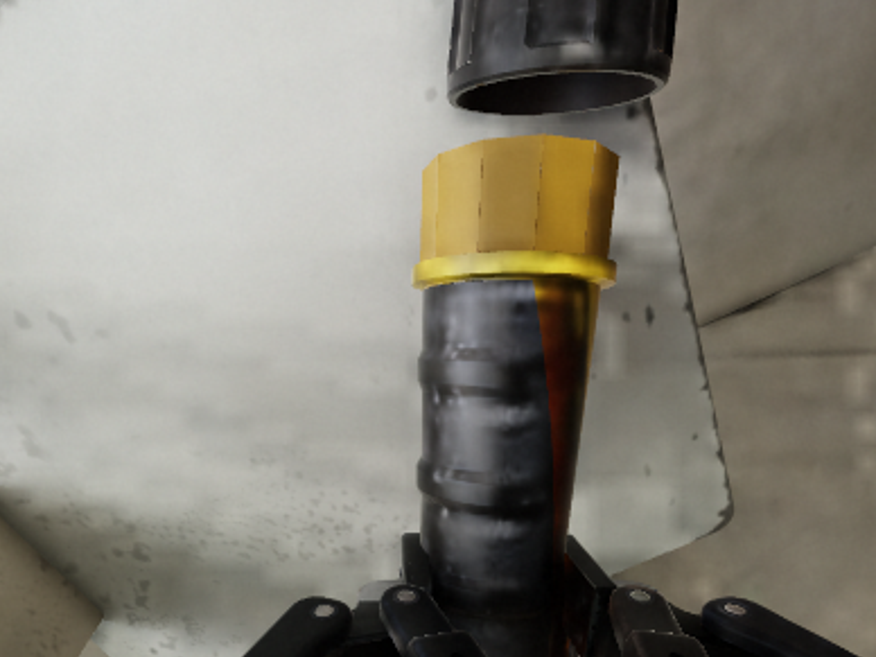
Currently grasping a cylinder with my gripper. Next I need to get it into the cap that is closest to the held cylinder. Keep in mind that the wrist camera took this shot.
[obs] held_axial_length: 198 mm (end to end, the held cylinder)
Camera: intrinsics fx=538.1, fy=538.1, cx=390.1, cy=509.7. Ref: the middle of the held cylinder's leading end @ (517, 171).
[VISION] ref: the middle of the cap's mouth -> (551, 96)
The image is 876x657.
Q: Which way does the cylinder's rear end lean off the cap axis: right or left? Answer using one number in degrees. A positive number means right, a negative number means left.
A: +1

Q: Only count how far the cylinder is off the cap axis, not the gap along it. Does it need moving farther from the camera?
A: Yes.

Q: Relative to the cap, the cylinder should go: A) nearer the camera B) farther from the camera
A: B

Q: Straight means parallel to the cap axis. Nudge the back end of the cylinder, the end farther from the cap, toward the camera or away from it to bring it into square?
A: Away from it

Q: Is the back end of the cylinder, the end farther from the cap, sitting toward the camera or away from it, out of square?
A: Toward the camera
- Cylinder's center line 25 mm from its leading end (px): (510, 282)
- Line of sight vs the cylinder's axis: 74°
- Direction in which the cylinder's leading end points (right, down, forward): [0.01, -0.96, -0.28]
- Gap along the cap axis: 16.6 mm
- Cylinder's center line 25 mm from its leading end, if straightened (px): (509, 283)
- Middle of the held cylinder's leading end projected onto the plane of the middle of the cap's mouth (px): (524, 86)
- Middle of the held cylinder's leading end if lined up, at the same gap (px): (544, 174)
